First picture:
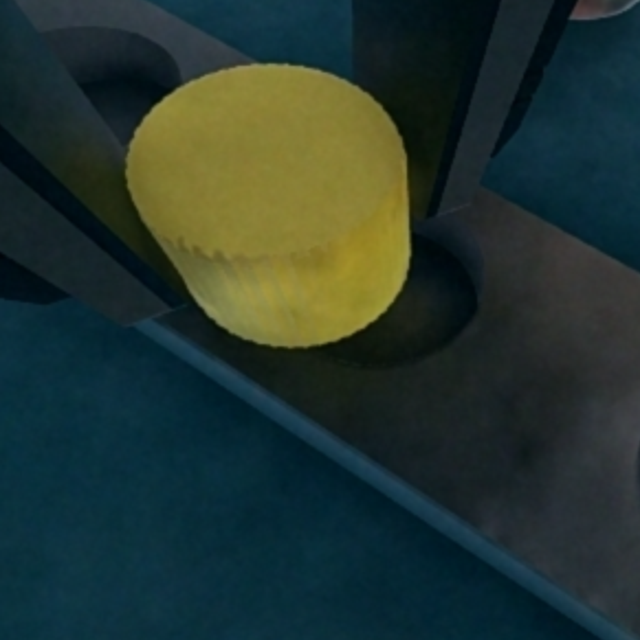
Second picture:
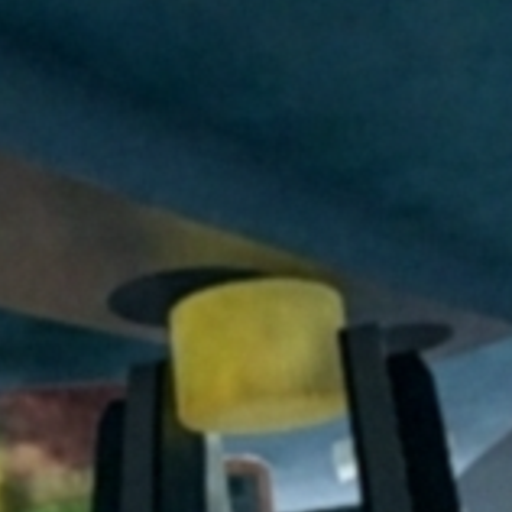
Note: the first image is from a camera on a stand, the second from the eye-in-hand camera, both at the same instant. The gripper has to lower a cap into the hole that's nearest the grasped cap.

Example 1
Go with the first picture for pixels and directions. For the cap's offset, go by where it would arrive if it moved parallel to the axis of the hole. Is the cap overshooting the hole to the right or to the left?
left
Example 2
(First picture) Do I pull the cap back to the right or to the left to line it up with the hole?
right
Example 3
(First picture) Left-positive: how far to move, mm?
-9.9 mm
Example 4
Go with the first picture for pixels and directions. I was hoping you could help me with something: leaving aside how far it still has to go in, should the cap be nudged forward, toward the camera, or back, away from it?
forward
